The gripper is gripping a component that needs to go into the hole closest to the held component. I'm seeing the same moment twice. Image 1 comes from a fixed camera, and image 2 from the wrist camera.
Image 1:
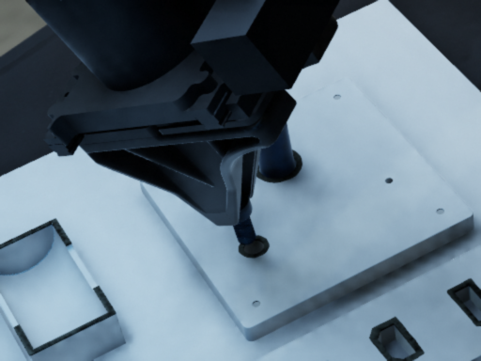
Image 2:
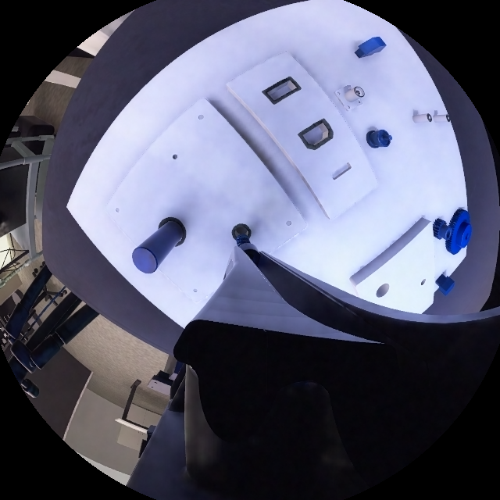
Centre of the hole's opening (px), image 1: [253, 246]
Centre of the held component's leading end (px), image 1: [247, 237]
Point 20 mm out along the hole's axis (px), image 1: [246, 214]
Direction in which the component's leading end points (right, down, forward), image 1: [0.19, 0.59, 0.79]
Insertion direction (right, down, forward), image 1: [0.16, 0.70, 0.70]
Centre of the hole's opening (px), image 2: [241, 233]
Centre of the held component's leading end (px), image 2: [242, 239]
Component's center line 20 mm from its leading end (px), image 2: [246, 253]
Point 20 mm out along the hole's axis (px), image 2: [240, 245]
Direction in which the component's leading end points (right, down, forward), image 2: [-0.16, -0.43, 0.89]
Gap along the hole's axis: 6 mm
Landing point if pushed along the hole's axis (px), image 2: [242, 235]
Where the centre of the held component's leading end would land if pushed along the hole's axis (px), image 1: [249, 247]

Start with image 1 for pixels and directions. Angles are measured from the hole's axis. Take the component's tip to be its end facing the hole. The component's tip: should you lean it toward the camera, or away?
toward

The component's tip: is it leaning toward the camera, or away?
away

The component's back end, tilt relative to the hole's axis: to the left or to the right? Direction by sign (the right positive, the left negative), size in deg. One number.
-3.4
